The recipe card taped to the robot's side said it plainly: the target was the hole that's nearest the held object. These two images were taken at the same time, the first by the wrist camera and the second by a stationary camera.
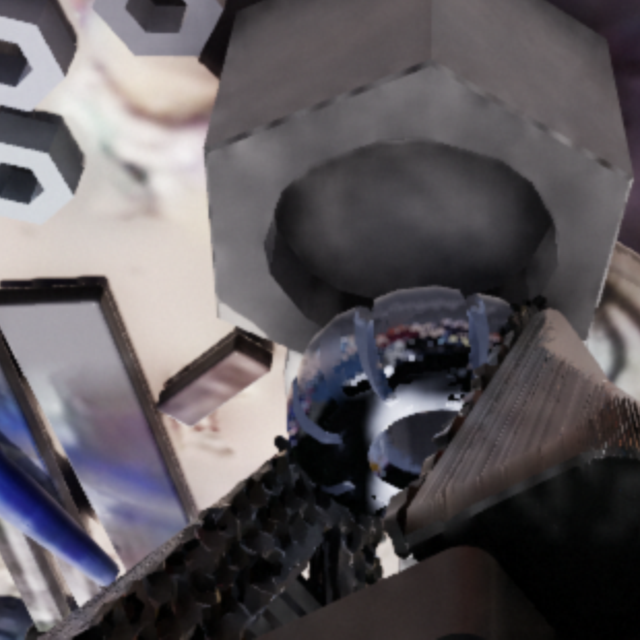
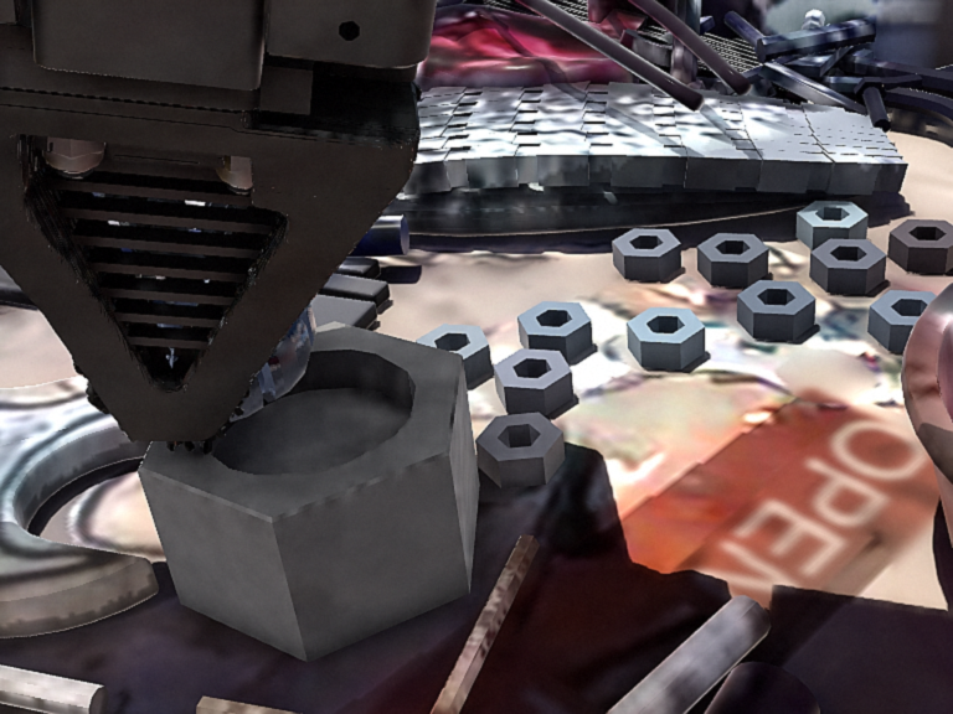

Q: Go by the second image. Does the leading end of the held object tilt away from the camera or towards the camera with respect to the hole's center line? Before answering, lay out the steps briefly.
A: If it were straight, the held object would be seen about 60° from end-on
It's seen about 54° from end-on
Its rear end leans 60 - 54 = 6° towards the camera, so its leading end points away from the camera
Answer: Away
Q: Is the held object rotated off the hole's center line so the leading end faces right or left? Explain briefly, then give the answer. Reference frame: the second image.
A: Leading end at [217, 370]
10 mm back along its center line: [204, 328]
If it were straight, that would be at [205, 325]
The difference has a component of 2.0 px left
At about 5.51 px/mm, that's 2.0 / 5.51 = 0.4 mm
Its rear end leans asin(0.4 / 10) = 2° that way, so its leading end points right
Answer: Right
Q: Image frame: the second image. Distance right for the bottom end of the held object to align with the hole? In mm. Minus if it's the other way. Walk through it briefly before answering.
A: Leading end at [217, 370], hole at [307, 407]
Gap along the axis ≈ 5.1 mm
Pushed straight in, it lands at [223, 392]
Its miss has a component of 77.6 px left
Scale that way ≈ 5.37 px/mm
Offset = 77.6 / 5.37 = 14.5 mm
Answer: 14.5
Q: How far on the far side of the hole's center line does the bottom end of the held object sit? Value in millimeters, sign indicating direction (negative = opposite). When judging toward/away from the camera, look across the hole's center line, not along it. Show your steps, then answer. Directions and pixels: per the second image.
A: The second image: leading end at [217, 370], hole at [307, 407]
The first image: leading end at [423, 369], hole at [412, 254]
Let g be the gap along the axis, d the offset away from the second image's camera, and s the offset to the right in the second image
s ≈ -14.5 mm
In the second image it looks 10.6 mm out along the axis: 0.84 g + 0.54 d + 0.02 s = 10.6
In the first image it looks 2.0 mm across the axis (right is positive): -0.69 d - 0.73 s = 2.0
Solving: g = 5.0 mm, d = 12.4 mm
Answer: 12.4
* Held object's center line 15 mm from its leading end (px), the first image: [433, 450]
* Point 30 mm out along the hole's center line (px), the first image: [408, 430]
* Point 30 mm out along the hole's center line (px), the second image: [275, 265]
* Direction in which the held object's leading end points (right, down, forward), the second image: [0.11, 0.78, 0.62]
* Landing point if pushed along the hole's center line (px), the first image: [423, 343]
